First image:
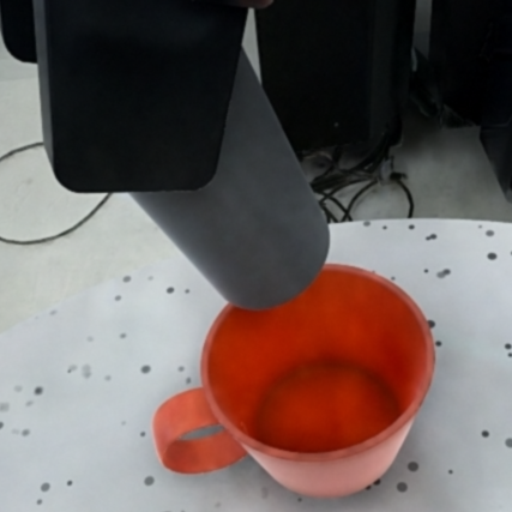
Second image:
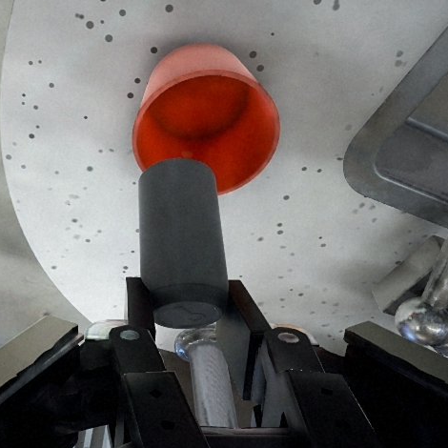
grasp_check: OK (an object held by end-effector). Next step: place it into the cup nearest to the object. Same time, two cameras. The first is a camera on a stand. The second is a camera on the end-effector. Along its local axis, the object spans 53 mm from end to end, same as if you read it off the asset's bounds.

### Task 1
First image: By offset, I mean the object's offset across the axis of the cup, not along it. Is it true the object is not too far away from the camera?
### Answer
No
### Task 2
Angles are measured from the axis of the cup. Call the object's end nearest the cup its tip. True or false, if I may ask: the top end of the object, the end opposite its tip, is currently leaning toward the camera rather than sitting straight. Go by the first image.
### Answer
True
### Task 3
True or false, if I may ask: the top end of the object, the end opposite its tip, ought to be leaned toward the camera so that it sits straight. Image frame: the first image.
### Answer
False
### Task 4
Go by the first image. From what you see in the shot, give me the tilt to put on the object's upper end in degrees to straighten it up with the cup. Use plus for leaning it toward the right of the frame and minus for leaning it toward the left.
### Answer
15°
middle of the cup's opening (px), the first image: [315, 353]
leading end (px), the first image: [271, 256]
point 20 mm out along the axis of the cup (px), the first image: [306, 298]
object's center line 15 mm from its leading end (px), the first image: [242, 212]
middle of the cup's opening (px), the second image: [205, 140]
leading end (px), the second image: [176, 179]
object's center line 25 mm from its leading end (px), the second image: [180, 238]
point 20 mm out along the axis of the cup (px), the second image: [210, 170]
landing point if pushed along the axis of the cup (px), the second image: [173, 145]
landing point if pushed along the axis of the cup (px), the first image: [286, 321]
